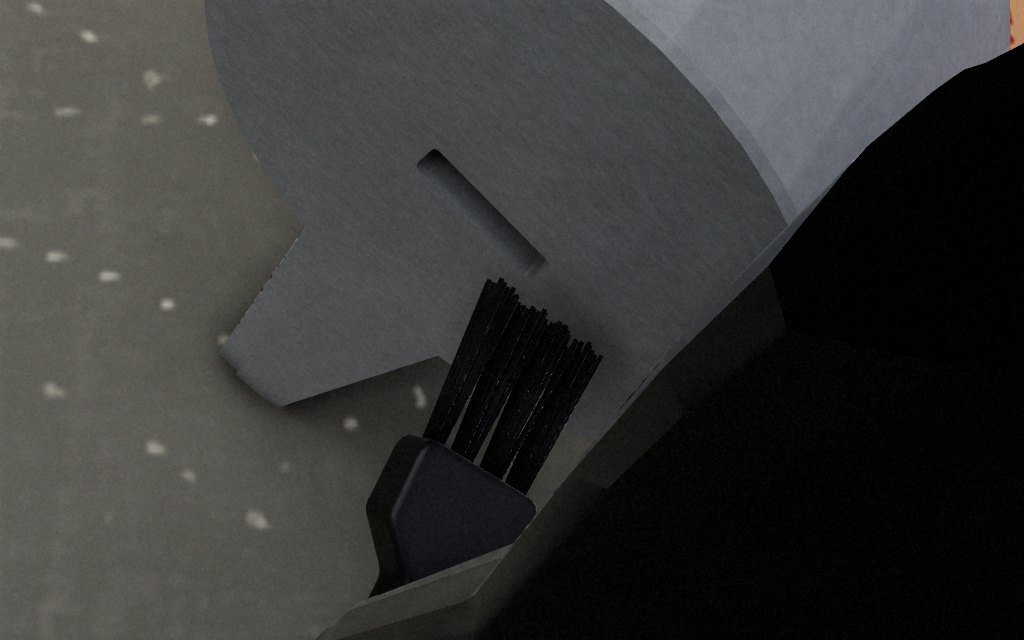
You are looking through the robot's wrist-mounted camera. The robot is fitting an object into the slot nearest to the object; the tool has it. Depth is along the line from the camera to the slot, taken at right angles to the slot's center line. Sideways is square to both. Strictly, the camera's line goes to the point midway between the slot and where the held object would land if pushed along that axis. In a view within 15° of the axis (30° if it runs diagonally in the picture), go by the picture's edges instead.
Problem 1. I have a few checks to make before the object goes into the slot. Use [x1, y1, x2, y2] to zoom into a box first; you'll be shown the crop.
[160, 20, 780, 640]
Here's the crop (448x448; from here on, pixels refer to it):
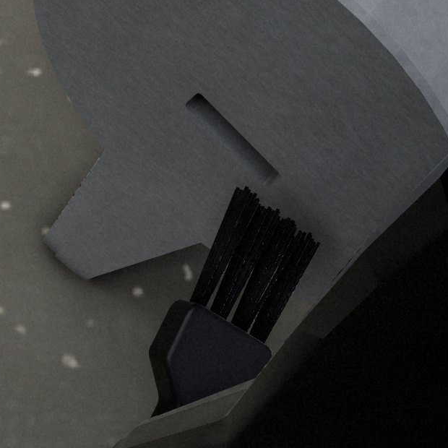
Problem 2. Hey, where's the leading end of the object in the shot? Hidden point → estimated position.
(281, 211)
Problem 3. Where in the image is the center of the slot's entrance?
(233, 141)
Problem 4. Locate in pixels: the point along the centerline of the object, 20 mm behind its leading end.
(195, 390)
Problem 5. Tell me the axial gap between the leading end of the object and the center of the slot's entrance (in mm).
4.3 mm
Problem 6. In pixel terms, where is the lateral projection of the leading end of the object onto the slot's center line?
(209, 167)
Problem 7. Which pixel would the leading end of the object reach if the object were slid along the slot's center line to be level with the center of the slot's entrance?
(303, 182)
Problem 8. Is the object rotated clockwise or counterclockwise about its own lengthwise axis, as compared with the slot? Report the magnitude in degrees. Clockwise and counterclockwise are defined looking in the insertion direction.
Clockwise, 20 degrees
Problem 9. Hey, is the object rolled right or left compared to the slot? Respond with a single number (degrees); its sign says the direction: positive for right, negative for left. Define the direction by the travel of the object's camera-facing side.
+20
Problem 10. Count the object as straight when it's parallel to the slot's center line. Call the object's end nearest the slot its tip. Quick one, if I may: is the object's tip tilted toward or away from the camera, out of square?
Toward
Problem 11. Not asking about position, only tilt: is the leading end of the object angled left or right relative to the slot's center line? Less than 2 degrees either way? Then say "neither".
Left
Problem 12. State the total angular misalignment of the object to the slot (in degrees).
17 degrees
